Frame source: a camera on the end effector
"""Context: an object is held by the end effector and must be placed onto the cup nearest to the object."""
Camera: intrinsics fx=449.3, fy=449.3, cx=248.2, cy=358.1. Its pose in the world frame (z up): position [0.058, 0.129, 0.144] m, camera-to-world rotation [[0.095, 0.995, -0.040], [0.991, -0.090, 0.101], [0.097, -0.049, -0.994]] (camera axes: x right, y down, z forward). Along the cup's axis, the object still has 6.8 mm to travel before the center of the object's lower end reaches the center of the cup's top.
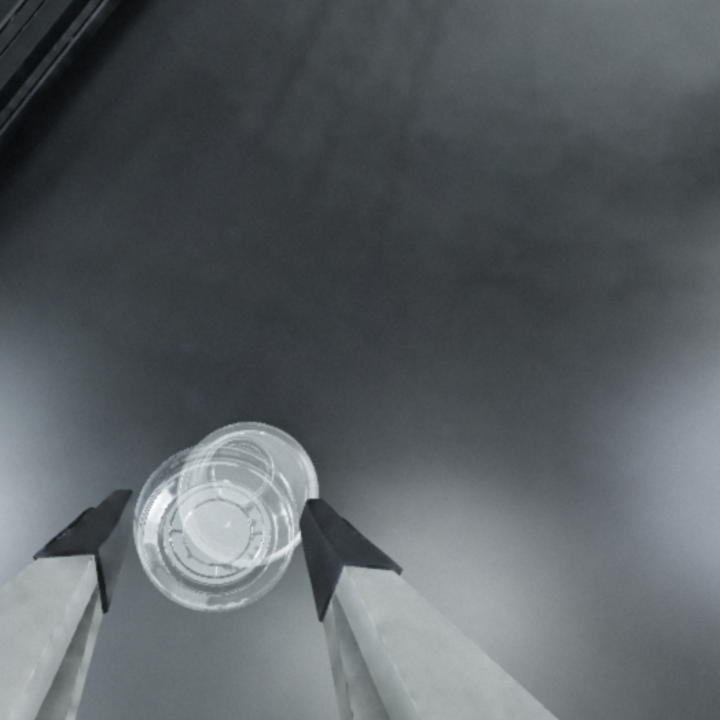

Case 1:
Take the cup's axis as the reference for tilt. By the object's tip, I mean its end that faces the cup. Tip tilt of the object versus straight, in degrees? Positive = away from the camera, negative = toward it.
-6°
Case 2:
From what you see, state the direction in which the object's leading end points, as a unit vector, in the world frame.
[-0.11, 0.03, -0.99]
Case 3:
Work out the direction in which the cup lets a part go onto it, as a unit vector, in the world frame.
[0.00, 0.00, -1.00]
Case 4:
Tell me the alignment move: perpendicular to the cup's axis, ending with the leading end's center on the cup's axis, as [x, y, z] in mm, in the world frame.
[-5.6, 10.6, 0.0]
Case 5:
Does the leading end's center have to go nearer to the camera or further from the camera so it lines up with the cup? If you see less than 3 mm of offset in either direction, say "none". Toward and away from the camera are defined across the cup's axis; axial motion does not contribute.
nearer
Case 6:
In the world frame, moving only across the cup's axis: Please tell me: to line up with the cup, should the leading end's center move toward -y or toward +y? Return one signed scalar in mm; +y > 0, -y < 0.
11
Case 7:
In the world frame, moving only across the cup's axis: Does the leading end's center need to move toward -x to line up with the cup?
yes
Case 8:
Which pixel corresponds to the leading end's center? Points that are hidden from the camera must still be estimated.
(216, 524)
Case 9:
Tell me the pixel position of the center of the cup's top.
(249, 494)
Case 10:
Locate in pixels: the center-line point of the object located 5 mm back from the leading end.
(216, 532)
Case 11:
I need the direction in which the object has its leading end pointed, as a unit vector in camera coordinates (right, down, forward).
[-0.07, -0.07, 0.99]
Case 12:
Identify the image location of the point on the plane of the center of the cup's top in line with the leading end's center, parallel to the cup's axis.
(216, 517)
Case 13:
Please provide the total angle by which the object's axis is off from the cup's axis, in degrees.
7
